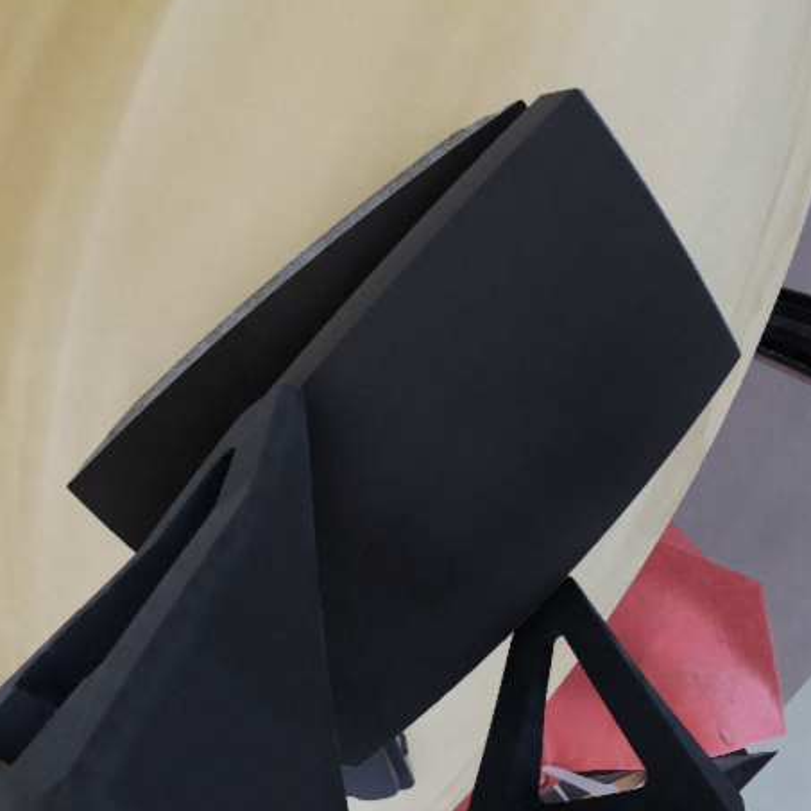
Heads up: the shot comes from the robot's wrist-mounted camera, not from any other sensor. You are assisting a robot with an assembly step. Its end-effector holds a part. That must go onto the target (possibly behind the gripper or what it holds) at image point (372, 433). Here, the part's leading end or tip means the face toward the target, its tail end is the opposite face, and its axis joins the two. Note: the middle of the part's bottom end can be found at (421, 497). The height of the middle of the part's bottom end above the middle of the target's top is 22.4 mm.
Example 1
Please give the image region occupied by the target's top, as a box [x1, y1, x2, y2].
[63, 95, 685, 661]
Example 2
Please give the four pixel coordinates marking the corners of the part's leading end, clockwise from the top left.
(540, 93), (707, 343), (344, 736), (76, 634)
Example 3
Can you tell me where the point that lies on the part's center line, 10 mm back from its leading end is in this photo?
(437, 520)
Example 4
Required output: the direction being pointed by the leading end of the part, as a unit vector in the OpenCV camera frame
[-0.38, -0.25, 0.89]
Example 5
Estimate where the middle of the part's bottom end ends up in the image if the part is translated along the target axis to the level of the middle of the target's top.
(408, 453)
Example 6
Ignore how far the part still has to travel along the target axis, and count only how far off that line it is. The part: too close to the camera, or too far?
Too far
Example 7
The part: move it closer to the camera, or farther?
Closer
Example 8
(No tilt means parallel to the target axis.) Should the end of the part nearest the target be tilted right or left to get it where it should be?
right
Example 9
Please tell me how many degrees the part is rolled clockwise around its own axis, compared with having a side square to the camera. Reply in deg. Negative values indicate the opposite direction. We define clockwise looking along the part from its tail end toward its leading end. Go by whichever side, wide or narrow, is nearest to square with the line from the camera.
-17
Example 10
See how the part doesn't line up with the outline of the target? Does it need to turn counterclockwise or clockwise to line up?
clockwise
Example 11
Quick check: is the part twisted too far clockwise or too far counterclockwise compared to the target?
counterclockwise
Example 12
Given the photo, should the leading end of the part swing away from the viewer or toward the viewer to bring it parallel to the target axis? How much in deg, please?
3° away
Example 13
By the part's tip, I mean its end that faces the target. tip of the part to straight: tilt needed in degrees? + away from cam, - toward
+3°
